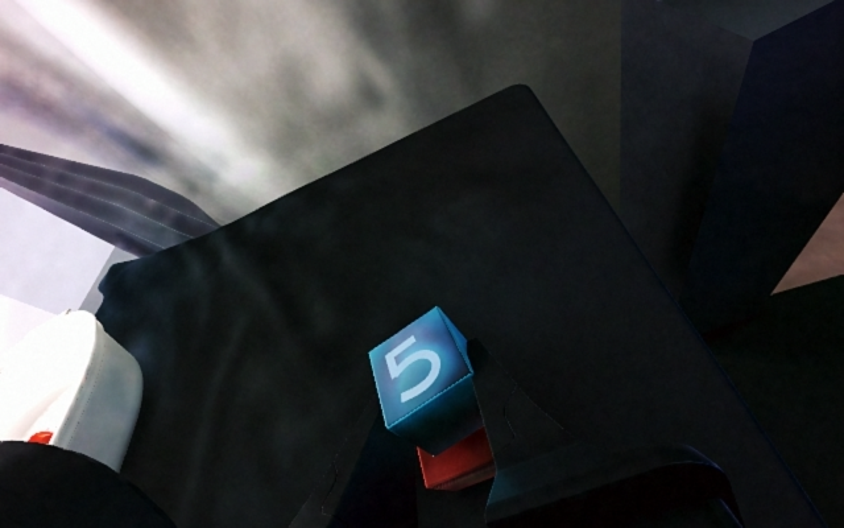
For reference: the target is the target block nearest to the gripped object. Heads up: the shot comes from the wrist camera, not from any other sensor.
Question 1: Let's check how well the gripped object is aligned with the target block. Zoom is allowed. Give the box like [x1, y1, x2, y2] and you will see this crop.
[370, 268, 630, 528]
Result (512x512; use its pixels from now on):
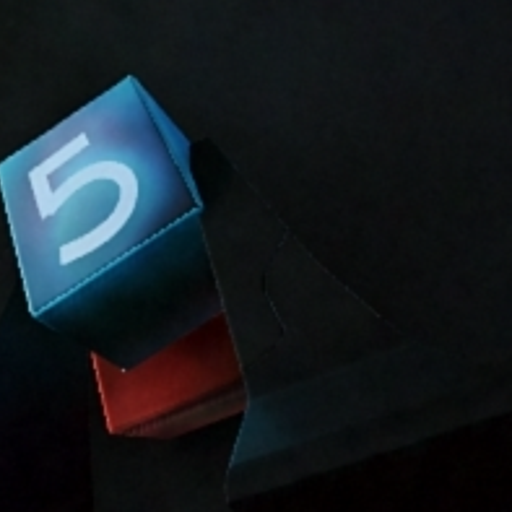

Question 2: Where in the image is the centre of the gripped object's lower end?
[165, 254]

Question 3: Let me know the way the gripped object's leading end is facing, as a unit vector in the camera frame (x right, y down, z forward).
[0.49, 0.62, 0.61]

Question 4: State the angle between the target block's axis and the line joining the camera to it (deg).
23°

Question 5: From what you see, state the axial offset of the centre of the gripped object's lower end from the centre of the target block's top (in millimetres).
5.5 mm

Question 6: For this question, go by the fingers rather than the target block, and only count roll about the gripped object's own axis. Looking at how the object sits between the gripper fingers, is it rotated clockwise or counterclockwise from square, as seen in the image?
Counterclockwise

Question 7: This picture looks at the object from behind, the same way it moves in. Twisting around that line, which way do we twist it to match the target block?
Clockwise.

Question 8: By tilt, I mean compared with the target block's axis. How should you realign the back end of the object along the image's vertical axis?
Tilt it down

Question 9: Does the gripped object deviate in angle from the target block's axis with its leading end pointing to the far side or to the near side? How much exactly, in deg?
Near side, 9°

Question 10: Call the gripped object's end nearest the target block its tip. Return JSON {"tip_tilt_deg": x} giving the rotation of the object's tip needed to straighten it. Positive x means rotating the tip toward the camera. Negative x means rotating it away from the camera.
{"tip_tilt_deg": -9}

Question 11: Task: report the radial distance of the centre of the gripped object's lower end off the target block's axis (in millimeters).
10.4 mm
